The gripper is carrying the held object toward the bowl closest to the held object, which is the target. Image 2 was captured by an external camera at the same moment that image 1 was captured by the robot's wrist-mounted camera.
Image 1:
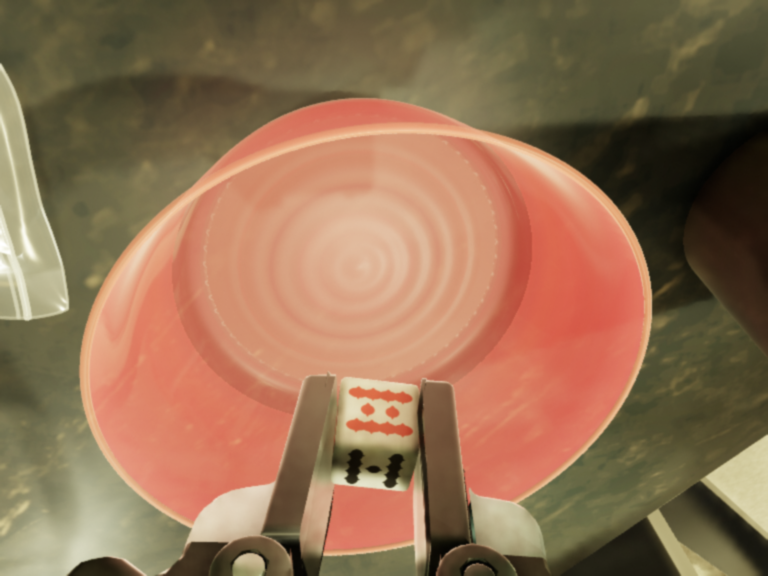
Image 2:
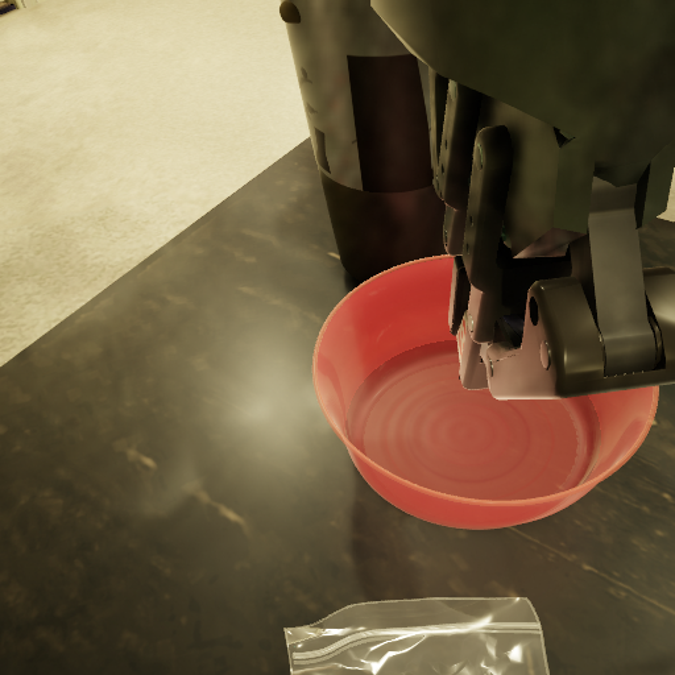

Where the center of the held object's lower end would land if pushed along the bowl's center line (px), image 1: [374, 391]

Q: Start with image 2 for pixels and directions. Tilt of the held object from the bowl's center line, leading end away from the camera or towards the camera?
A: Away

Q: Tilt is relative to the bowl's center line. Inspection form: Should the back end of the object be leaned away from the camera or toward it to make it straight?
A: The back end should be leaned 9° away from the camera.
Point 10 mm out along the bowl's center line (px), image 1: [390, 426]
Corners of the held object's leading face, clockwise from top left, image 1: [341, 373], [420, 382], [408, 427], [335, 419]
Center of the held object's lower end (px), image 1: [376, 401]
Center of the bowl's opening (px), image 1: [382, 391]

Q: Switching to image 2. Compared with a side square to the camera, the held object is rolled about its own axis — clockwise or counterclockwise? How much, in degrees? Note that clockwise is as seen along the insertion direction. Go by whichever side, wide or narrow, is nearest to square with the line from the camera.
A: Counterclockwise, 28°
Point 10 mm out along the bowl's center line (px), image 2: [480, 336]
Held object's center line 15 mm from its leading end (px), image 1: [372, 465]
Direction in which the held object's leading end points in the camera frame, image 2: [-0.08, 0.56, 0.82]

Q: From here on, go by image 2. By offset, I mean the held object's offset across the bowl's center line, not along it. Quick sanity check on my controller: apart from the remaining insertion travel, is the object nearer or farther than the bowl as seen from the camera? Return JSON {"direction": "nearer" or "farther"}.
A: {"direction": "nearer"}

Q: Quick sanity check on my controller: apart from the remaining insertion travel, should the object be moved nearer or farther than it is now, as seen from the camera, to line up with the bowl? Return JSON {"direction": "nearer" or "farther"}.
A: {"direction": "farther"}
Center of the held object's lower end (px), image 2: [480, 354]
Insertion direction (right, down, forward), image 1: [-0.17, -0.58, 0.80]
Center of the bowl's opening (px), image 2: [478, 356]
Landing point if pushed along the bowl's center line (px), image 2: [479, 360]

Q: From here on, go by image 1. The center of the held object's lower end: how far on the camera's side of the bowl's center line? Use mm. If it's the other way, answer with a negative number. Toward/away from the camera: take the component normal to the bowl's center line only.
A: 0.4
